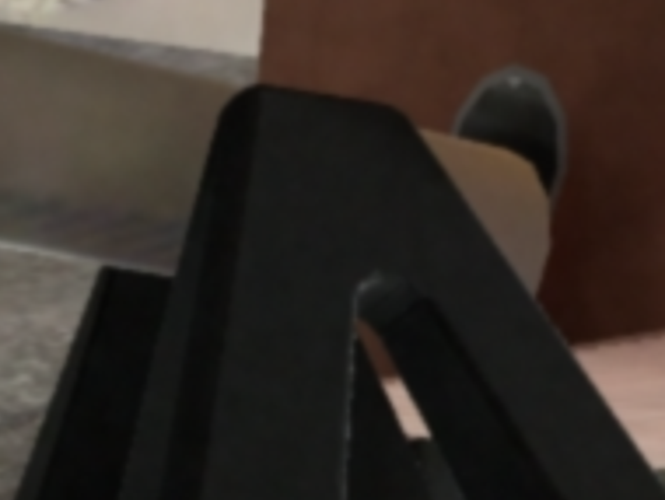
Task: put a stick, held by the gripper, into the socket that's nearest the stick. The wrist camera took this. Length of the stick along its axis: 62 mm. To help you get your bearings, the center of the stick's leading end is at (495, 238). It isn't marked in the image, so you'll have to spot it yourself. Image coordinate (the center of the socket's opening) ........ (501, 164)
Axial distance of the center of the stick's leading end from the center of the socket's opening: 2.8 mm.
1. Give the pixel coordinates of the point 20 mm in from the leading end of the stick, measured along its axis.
(282, 195)
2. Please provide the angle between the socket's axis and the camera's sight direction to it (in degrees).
52
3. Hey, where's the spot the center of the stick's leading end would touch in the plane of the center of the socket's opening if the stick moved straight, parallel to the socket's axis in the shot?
(521, 244)
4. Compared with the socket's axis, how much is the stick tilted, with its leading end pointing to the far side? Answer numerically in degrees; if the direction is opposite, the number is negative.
-1
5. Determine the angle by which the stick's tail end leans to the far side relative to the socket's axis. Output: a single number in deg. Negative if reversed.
1
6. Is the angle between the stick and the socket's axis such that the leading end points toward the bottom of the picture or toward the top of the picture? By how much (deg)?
1° up
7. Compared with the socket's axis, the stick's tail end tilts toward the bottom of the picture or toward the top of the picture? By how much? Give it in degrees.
1° down
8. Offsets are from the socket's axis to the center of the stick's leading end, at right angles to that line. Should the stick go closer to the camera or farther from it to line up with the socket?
Farther
